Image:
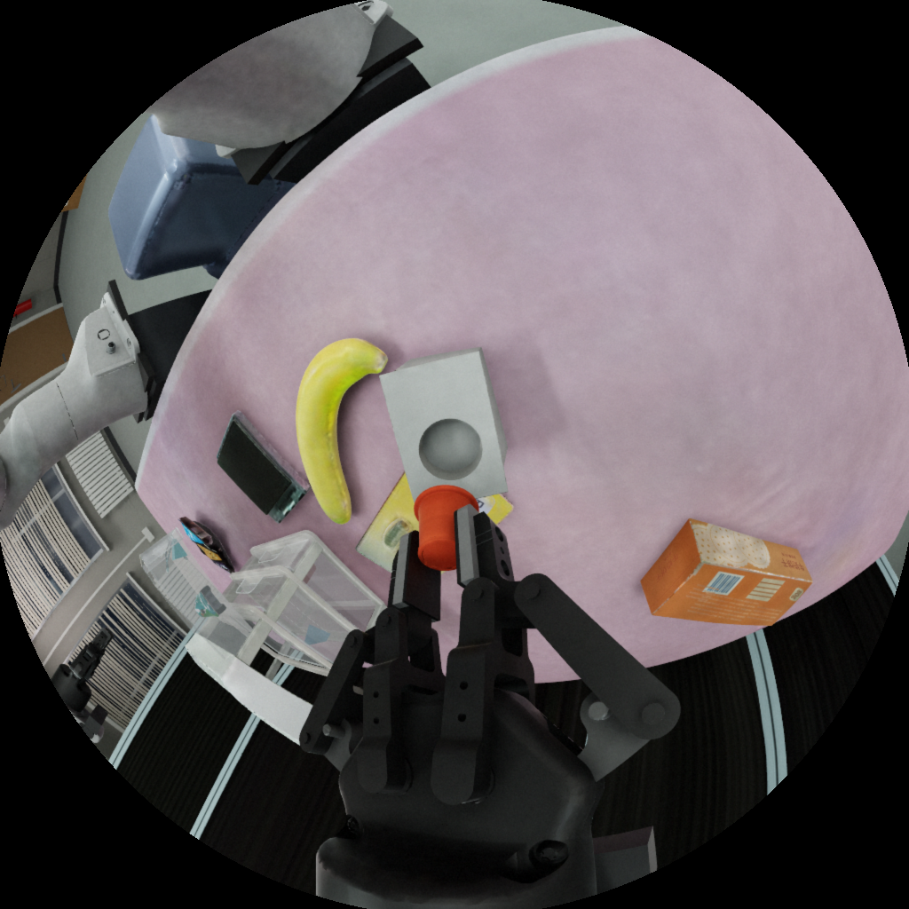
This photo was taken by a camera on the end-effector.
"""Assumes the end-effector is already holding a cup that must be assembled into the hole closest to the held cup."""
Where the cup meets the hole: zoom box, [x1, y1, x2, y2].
[320, 320, 570, 570]
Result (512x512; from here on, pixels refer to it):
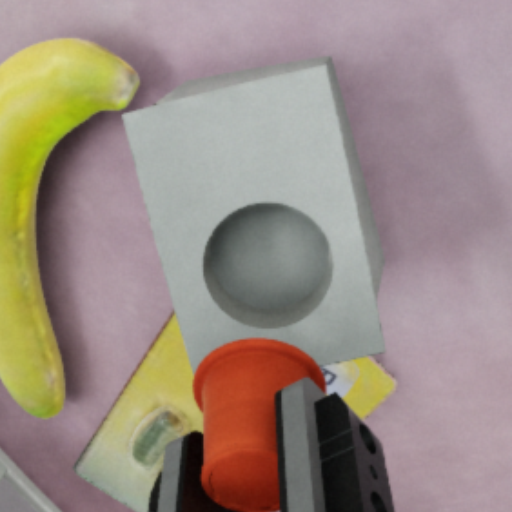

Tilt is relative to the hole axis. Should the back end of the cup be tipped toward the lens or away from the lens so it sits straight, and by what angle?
Toward the lens, 18°

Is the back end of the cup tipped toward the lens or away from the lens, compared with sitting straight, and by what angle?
Away from the lens, 18°

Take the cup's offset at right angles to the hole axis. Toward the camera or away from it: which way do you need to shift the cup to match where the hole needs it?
Toward

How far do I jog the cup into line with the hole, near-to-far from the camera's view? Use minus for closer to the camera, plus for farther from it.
-21.8 mm
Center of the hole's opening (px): (267, 267)
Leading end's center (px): (259, 387)
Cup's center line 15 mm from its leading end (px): (256, 435)
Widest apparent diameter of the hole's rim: 130 px
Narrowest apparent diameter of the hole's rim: 125 px
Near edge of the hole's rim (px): (272, 202)
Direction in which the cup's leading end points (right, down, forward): [0.02, -0.56, 0.83]
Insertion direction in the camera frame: [0.01, -0.27, 0.96]

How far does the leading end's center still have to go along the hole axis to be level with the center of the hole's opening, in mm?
Hard to tell from nearly end-on: probably 20 to 39 mm. A look from the side would settle it.
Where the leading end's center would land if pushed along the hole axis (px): (262, 344)
